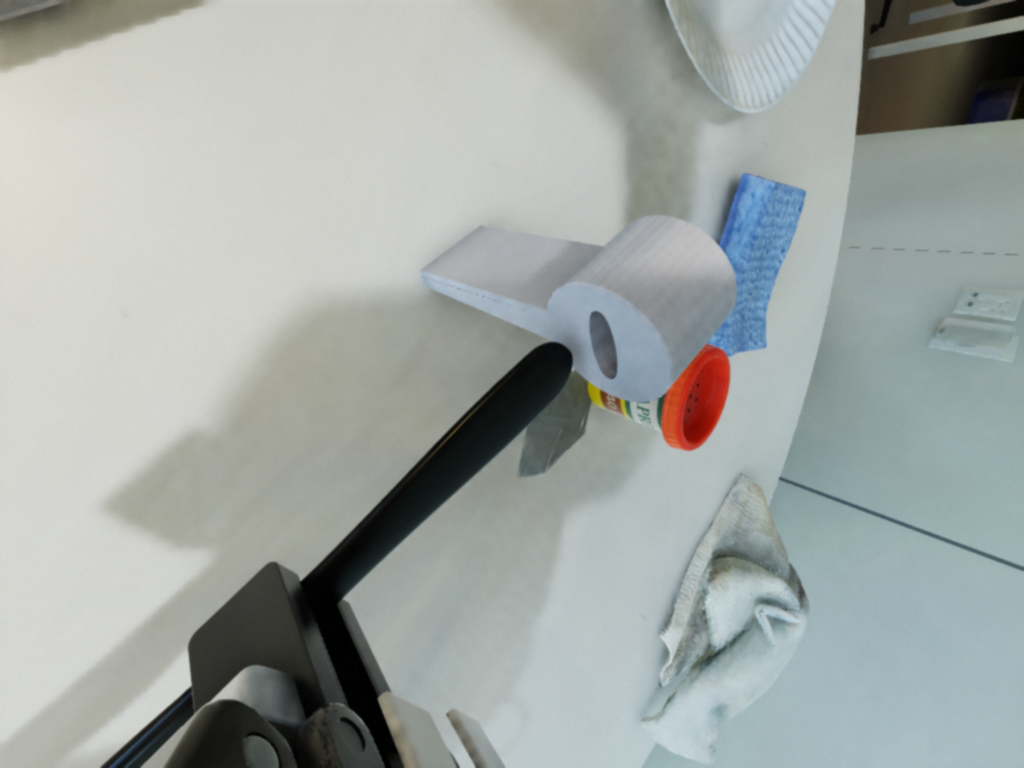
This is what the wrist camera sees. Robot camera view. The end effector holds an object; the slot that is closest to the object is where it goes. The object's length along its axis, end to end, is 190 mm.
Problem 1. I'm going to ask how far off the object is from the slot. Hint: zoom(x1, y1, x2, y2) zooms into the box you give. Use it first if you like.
zoom(300, 240, 680, 620)
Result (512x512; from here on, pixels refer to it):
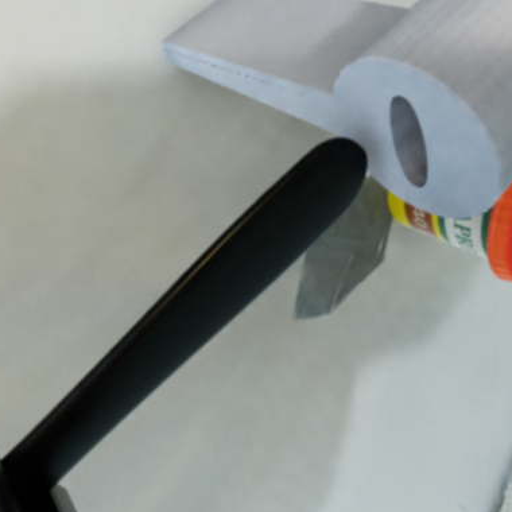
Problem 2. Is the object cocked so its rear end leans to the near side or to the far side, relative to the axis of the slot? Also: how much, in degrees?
9° to the far side
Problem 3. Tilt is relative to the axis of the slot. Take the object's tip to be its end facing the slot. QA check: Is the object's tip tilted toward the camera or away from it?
The tip is tilted 9° toward the camera.
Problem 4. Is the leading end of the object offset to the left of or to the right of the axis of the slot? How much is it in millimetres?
5.3 mm left
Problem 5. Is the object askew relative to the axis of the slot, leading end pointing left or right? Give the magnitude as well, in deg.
1° right
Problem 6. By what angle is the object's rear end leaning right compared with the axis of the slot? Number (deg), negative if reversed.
-1
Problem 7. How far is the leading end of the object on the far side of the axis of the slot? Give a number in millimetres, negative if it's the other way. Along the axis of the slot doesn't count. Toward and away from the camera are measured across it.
3.9
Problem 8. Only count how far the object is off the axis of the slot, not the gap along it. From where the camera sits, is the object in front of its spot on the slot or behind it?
behind
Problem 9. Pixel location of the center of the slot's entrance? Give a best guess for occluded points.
[409, 144]
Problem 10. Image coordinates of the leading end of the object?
[362, 151]
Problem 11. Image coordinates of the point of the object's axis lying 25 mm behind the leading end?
[269, 241]
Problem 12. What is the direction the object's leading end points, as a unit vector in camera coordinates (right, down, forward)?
[0.71, -0.67, 0.24]
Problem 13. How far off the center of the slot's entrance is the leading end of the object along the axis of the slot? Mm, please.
5.8 mm
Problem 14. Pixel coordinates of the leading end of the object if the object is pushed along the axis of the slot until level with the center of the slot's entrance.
[380, 133]
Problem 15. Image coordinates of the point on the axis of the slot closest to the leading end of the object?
[390, 163]
